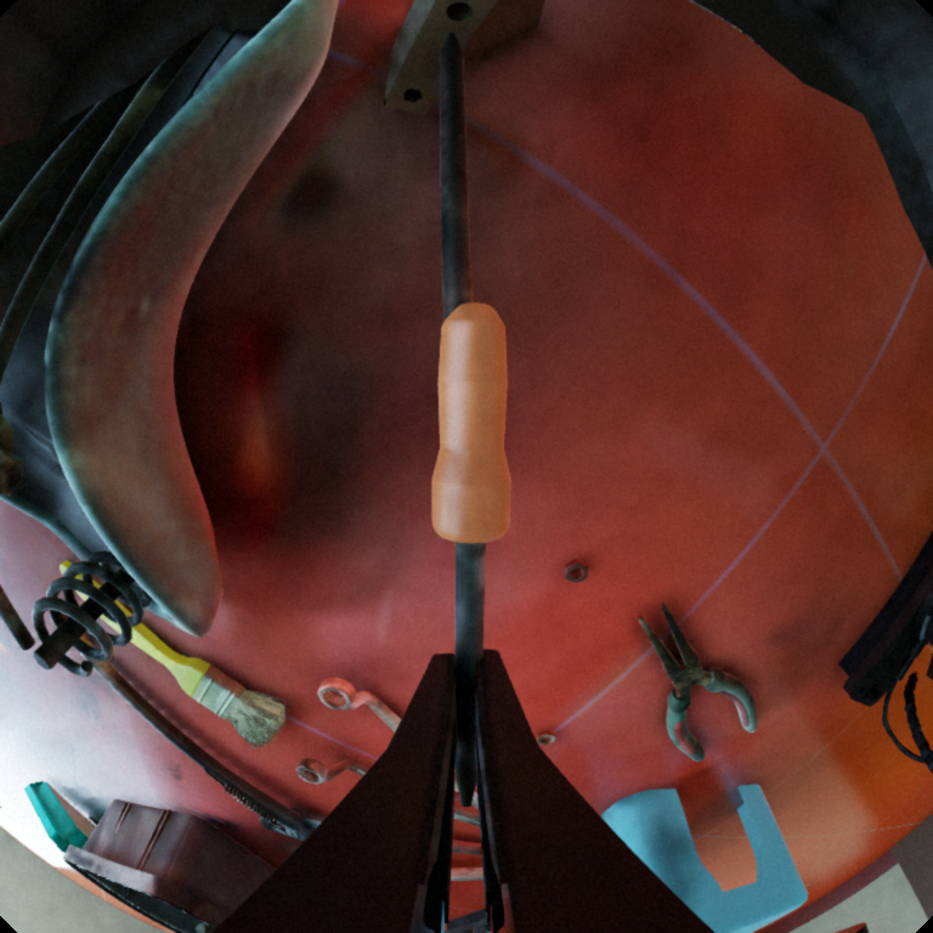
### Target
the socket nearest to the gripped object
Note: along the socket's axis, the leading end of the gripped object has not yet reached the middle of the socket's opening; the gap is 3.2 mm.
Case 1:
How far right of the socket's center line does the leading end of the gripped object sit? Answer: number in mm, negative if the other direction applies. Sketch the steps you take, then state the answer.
Leading end at (451,35), socket at (459,11)
Gap along the axis ≈ 3.2 mm
Pushed straight in, it lands at (451,29)
Its miss has a component of 8.3 px left
Scale that way ≈ 4.12 px/mm
Offset = 8.3 / 4.12 = 2.0 mm
Answer: -2.0

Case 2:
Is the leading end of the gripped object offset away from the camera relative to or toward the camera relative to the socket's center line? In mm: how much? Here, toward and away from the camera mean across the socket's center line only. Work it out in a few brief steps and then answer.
Leading end at (451,35), socket at (459,11)
Gap along the axis ≈ 3.2 mm
Pushed straight in, it lands at (451,29)
Its miss has a component of 17.0 px away from the camera
Scale that way ≈ 2.95 px/mm
Offset = 17.0 / 2.95 = 5.8 mm
Answer: Away, 5.8 mm

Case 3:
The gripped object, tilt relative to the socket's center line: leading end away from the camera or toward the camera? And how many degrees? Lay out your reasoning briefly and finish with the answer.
If it were straight, the gripped object would be seen about 33° from end-on
It's seen about 41° from end-on
Its tail end leans 41 - 33 = 8° away from the camera, so its leading end points toward the camera
Answer: Toward, 8°

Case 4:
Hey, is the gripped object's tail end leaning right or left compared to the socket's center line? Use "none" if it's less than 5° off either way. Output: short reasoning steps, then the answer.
Leading end at (451,35)
50 mm back along its center line: (450,191)
If it were straight, that would be at (450,173)
The difference has a component of 0.5 px left
At about 5.14 px/mm, that's 0.5 / 5.14 = 0.1 mm
Its tail end leans asin(0.1 / 50) = 0° that way
Answer: none

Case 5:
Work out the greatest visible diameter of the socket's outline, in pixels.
26 px

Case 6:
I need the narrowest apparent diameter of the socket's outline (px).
19 px

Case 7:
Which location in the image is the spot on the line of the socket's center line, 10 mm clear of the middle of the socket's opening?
(459,31)

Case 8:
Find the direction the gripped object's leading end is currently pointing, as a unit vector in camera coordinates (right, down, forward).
[-0.01, -0.99, -0.11]

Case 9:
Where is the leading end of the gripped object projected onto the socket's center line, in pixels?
(459,17)

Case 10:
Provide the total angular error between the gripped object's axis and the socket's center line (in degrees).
8°
